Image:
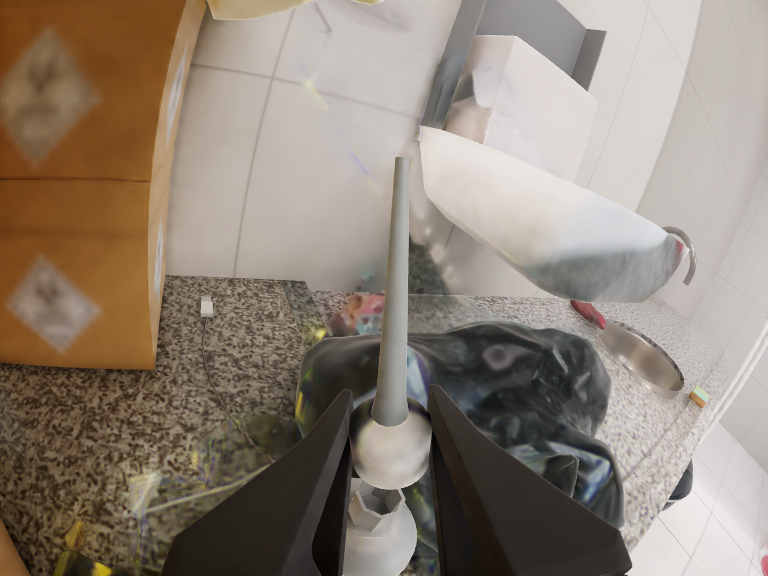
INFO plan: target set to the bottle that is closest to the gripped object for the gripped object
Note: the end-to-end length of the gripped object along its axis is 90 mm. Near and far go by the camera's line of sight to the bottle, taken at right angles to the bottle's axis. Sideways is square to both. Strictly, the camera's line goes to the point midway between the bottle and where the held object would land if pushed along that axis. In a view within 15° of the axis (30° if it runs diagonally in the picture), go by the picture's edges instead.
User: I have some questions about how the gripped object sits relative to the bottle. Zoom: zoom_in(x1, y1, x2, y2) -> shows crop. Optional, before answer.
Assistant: zoom_in(220, 246, 550, 576)
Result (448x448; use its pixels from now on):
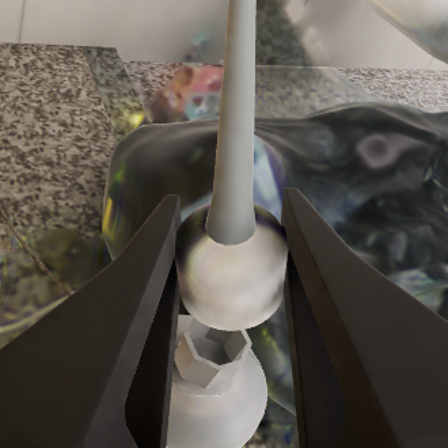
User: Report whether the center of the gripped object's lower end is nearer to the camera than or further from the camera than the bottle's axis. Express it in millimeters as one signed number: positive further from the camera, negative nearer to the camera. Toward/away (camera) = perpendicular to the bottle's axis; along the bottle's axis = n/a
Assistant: -2.5
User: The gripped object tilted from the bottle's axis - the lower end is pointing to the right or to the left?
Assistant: Right
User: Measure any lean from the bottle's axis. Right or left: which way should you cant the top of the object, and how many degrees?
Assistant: Right, 16.7 degrees
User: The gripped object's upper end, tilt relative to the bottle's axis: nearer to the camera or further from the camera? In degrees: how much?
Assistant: 9.0° nearer
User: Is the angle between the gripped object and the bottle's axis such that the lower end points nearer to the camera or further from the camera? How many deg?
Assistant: 9.0° further
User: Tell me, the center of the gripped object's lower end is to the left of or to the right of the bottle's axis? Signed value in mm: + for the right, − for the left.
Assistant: -4.5
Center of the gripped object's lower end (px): (232, 287)
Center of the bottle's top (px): (218, 339)
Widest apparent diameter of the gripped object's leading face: 103 px
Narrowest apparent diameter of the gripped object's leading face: 82 px
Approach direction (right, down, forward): [-0.30, 0.84, 0.45]
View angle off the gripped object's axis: 34.5°
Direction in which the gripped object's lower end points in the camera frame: [0.02, 0.88, 0.47]
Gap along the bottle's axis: 27.5 mm
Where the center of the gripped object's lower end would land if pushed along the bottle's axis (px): (201, 337)
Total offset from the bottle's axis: 5.2 mm
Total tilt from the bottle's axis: 18.9°
